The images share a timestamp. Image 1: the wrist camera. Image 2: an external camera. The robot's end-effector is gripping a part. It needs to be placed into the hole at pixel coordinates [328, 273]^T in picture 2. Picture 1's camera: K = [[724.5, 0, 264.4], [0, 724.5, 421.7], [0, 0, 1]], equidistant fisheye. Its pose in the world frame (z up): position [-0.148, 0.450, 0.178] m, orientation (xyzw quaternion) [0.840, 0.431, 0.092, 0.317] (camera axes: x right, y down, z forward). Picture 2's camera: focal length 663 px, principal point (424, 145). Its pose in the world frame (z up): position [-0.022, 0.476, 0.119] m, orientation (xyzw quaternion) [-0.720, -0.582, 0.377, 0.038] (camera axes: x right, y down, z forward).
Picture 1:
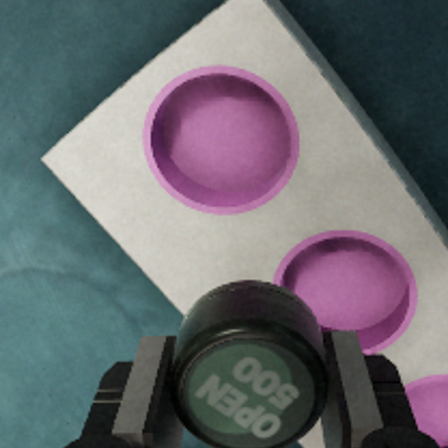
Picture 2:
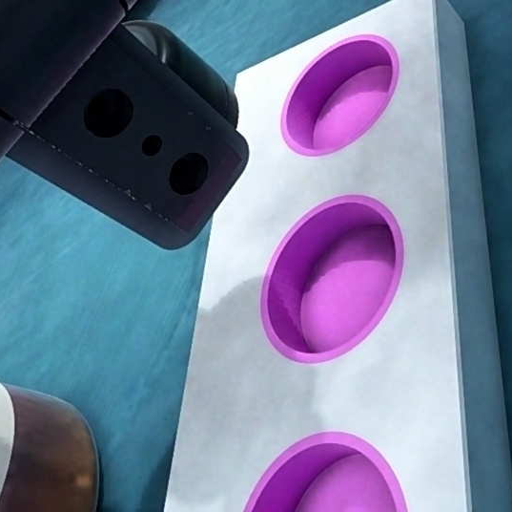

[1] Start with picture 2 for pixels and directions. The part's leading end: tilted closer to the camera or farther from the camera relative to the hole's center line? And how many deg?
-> 7 degrees farther
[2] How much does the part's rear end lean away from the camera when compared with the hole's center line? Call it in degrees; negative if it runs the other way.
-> -7
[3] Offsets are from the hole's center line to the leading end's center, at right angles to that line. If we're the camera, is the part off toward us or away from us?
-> away from us
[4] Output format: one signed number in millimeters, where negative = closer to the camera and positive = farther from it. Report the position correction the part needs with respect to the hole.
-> -19
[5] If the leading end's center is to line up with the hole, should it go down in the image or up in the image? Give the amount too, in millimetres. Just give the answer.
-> 6 mm down
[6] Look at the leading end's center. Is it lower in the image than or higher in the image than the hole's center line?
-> Higher
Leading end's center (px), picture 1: (250, 345)
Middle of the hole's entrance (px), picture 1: (344, 297)
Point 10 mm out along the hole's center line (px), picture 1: (343, 316)
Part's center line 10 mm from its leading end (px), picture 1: (249, 370)
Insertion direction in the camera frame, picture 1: [0.12, -0.61, 0.78]
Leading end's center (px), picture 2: (173, 140)
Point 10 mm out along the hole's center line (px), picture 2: (298, 255)
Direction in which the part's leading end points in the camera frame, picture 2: [0.38, 0.50, 0.78]
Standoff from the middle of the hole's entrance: 36 mm
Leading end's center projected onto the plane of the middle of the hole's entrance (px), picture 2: (293, 218)
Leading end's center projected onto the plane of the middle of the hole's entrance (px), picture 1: (269, 269)
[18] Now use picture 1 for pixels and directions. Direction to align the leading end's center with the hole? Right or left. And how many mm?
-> 19 mm right
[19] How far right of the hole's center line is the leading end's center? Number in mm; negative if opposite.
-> -19
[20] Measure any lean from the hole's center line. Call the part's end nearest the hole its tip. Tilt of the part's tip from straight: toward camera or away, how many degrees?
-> Away, 4°
